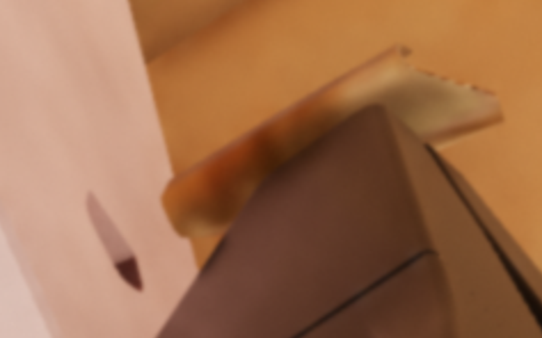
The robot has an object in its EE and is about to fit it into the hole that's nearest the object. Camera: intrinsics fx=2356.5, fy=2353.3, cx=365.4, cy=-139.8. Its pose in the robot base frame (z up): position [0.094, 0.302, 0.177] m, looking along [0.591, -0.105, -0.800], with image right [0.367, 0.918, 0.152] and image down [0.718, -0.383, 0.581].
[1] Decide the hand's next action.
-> Swing the object's tail end 6 degrees further from the camera, pivoting on its leading end. Move the object 0.8 mm toward the bottom of the picture. Then guide it straight in.

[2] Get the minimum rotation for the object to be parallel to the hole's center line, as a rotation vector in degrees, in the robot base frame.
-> [-4, 0, -4]

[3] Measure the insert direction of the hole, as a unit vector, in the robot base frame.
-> [0.00, -1.00, 0.00]

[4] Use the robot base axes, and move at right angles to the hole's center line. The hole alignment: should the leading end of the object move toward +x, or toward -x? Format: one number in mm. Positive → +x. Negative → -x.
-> +0.6

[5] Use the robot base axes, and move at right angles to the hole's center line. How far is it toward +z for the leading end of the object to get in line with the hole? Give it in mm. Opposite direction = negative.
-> +0.4
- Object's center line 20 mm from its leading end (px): (436, 100)
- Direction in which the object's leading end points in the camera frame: [-0.90, 0.40, 0.20]
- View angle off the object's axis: 71 degrees
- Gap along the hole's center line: 4.4 mm
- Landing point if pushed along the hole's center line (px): (110, 236)
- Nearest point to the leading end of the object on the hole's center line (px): (174, 222)
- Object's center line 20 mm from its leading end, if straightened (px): (442, 102)
